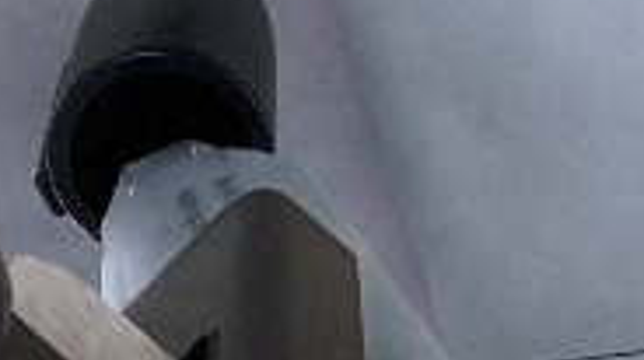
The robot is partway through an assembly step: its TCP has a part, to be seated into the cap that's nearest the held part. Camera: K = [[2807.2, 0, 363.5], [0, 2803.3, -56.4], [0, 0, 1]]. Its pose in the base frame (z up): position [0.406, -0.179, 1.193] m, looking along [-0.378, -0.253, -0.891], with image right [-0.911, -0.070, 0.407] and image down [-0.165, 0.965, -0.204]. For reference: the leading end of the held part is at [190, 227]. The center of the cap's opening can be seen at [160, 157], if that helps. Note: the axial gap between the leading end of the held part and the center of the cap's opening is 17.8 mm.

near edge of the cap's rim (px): [171, 71]
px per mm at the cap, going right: 10.3
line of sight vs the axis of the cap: 23°
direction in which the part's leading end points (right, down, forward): [-0.13, -0.07, 0.99]
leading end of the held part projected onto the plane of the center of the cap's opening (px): [198, 153]

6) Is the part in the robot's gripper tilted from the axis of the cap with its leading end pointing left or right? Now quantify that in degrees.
left, 5°

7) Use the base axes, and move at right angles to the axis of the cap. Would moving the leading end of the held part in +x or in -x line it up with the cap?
+x

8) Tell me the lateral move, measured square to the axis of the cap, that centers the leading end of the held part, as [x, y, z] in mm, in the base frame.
[3.3, 0.7, -1.7]

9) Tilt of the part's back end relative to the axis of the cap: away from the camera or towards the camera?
towards

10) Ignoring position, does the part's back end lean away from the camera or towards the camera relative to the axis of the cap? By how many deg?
towards, 15°

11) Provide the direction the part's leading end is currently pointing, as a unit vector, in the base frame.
[-0.25, -0.31, -0.92]

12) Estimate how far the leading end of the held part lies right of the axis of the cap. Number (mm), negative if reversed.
3.6
